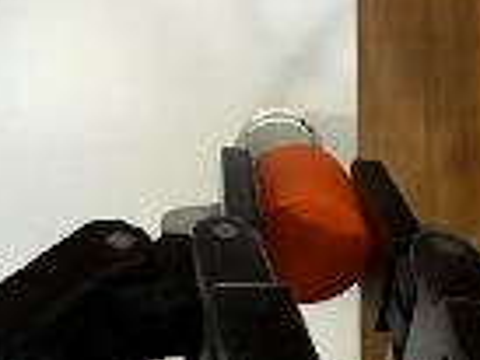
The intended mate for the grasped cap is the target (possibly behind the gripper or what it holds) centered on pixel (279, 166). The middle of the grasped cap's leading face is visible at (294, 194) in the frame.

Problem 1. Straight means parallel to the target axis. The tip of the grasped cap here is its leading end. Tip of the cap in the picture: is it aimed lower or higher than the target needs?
higher
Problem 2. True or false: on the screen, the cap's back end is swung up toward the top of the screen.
False
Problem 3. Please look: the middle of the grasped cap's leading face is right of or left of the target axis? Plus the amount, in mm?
Right, 3.5 mm
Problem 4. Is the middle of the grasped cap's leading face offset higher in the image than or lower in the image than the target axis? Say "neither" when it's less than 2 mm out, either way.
Lower
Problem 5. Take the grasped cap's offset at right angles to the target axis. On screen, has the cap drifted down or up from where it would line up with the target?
Down
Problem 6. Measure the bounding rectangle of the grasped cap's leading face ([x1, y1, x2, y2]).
[237, 143, 350, 242]
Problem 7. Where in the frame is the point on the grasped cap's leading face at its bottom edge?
(291, 242)
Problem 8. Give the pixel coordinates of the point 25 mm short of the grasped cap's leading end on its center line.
(306, 252)
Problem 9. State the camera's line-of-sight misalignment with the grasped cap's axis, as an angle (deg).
30°
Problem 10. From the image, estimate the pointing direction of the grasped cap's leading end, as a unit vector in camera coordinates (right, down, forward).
[0.02, -0.33, 0.94]
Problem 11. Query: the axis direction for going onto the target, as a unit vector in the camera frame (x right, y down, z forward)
[0.11, 0.02, 0.99]
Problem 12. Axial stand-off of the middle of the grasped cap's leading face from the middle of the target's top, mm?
Hard to tell from nearly end-on: about 4 to 24 mm. A look from the side would help.
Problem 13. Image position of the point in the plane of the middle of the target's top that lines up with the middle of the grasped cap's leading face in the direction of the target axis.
(292, 188)
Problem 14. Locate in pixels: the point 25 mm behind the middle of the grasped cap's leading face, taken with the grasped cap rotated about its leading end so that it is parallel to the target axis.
(298, 212)
